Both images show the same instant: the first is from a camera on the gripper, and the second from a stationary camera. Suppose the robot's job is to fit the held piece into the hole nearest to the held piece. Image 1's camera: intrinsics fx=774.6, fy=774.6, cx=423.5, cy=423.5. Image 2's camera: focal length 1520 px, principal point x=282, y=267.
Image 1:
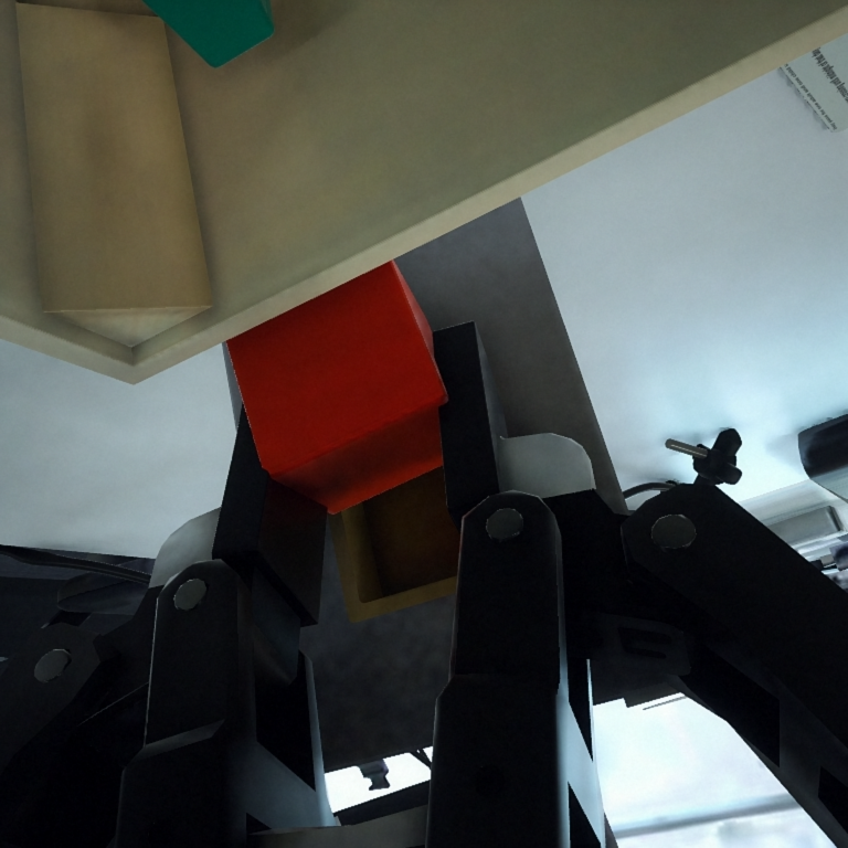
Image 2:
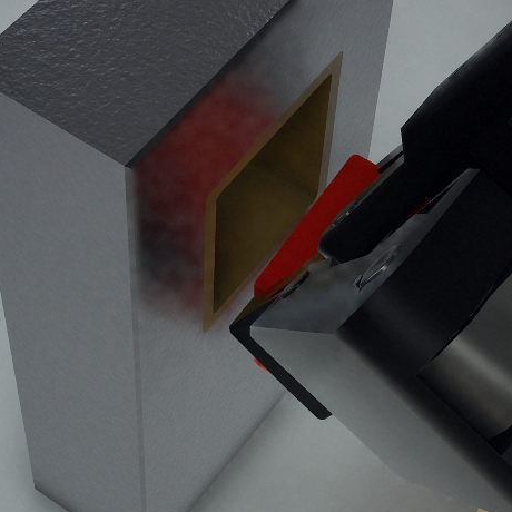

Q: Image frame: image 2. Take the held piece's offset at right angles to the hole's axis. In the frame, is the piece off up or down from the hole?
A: down

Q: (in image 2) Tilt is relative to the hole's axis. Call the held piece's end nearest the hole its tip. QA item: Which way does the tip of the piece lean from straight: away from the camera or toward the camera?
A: The tip leans 2° toward the camera.

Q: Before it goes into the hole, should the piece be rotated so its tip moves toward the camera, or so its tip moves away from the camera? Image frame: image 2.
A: It should be rotated so its tip moves away from the camera.

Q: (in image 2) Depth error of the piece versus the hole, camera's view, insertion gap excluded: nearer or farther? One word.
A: farther

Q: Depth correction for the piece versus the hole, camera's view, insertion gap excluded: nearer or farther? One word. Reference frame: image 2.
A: nearer

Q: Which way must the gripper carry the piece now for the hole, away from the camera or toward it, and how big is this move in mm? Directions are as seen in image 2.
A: Toward the camera, 15 mm.
